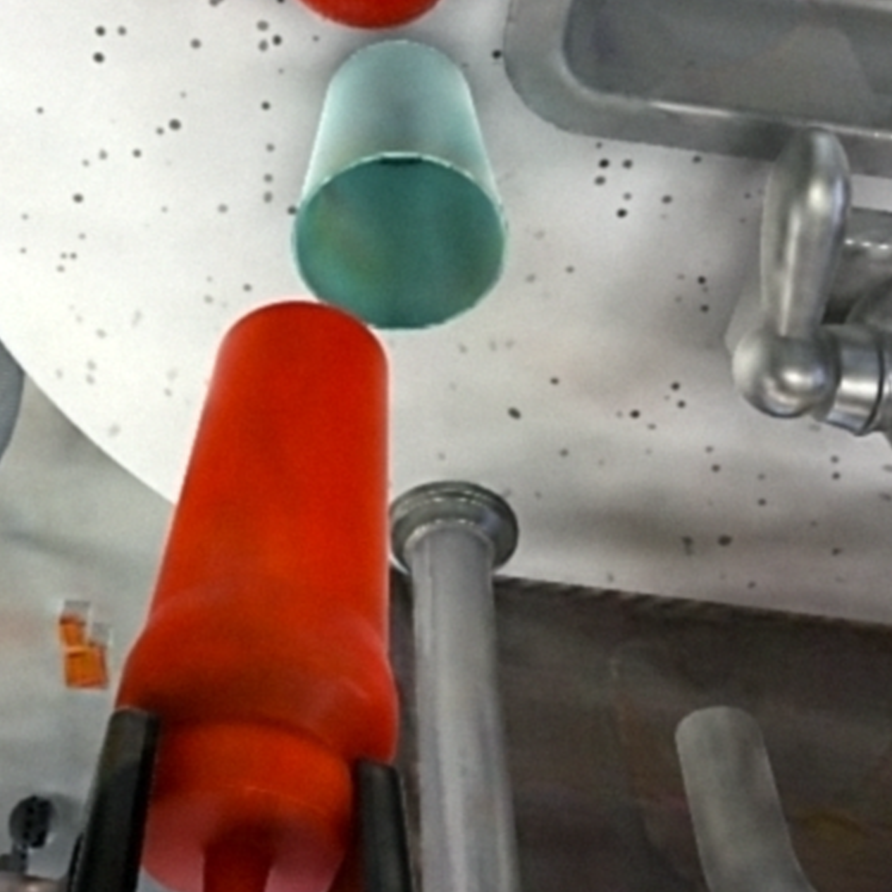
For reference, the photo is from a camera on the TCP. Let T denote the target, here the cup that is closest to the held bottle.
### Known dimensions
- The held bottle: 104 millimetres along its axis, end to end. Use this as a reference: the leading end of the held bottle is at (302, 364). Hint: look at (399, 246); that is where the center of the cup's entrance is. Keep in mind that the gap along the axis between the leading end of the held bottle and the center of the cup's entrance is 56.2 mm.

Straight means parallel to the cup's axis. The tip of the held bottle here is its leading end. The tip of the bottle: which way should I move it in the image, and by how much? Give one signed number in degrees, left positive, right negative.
2°

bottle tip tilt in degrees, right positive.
2

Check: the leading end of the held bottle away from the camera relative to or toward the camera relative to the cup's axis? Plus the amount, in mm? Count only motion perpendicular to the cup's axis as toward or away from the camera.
11.9 mm toward
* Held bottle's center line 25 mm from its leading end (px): (289, 465)
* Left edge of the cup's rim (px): (296, 242)
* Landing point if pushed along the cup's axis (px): (317, 197)
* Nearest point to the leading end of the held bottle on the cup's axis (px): (402, 418)
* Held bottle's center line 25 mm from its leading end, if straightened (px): (294, 463)
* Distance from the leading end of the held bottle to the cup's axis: 21.9 mm
